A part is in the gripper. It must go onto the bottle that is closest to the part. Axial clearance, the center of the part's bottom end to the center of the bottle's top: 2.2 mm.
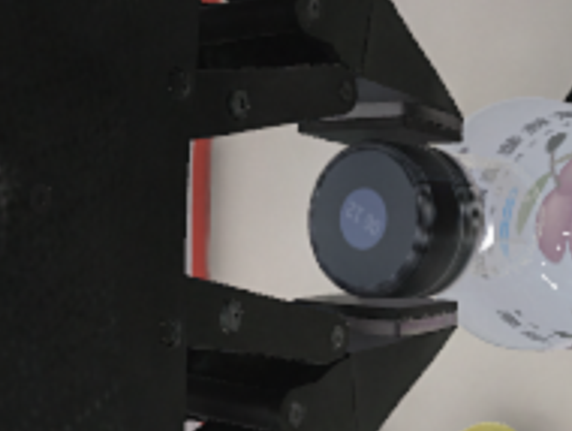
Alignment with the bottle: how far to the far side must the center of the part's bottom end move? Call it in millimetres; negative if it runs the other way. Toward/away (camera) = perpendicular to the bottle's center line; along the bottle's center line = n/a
-4.4
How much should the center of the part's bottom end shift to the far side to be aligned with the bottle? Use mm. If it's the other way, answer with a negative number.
-4.4
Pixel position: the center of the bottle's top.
[444, 210]
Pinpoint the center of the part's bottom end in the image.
[420, 221]
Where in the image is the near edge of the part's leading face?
[485, 229]
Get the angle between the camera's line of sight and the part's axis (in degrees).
33°
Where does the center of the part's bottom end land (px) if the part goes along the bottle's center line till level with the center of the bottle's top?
[426, 222]
